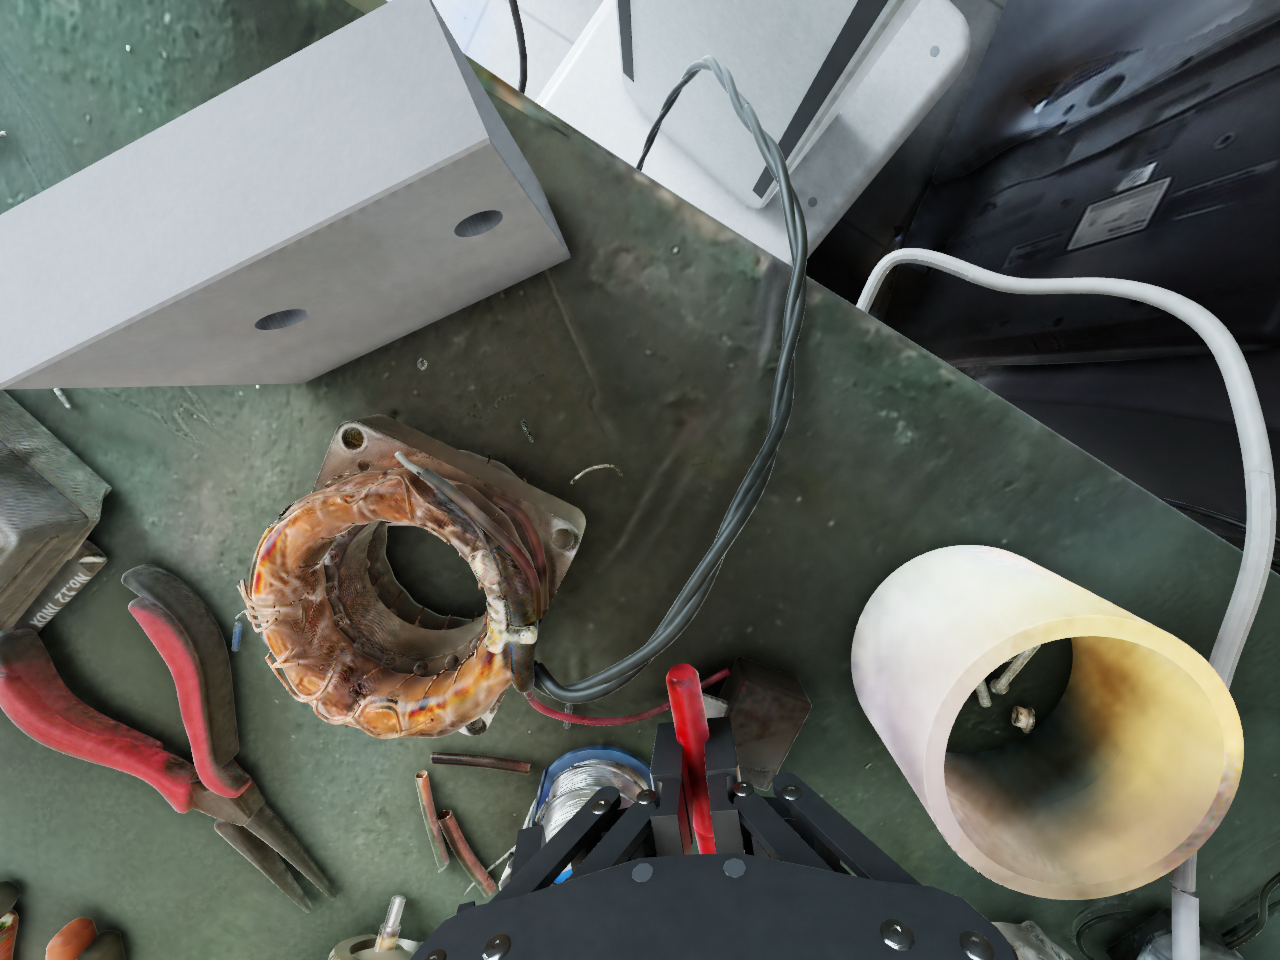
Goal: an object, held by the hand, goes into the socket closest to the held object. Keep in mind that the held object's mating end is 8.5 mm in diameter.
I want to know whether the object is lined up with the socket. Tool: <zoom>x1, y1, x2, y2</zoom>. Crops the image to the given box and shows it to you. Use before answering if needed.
<zoom>210, 180, 990, 960</zoom>
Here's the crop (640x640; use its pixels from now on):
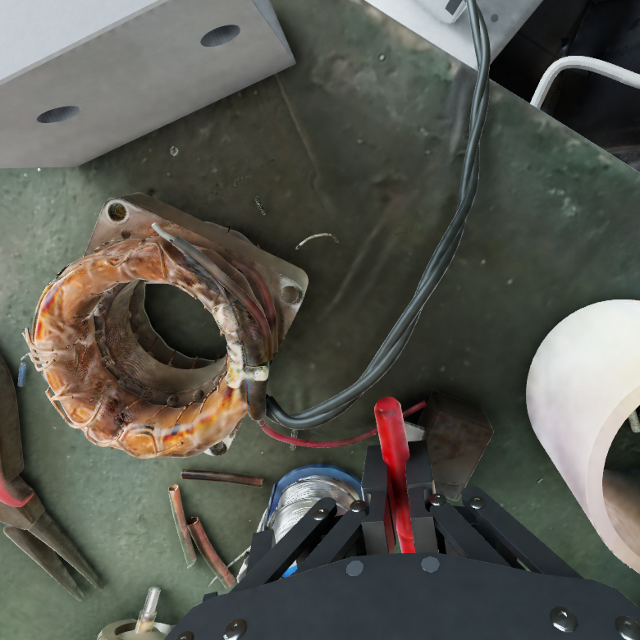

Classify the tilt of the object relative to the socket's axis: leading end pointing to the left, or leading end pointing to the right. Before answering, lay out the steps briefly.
Leading end at [386, 403]
50 mm back along its center line: [411, 533]
If it were straight, that would be at [445, 532]
The difference has a component of 31.3 px to the left
At about 3.08 px/mm, that's 31.3 / 3.08 = 10.2 mm
Its back end leans asin(10.2 / 50) = 12° that way, so its leading end points to the right
Final answer: Right

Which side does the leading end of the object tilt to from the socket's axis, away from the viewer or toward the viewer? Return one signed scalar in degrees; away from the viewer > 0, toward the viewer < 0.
-5
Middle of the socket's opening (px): [220, 36]
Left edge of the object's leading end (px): [373, 407]
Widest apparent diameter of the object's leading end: 27 px
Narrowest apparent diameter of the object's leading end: 17 px
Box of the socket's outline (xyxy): [200, 24, 240, 46]
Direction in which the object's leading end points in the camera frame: [-0.19, -0.95, -0.24]
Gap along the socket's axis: 112.2 mm
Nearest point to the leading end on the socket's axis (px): [386, 402]
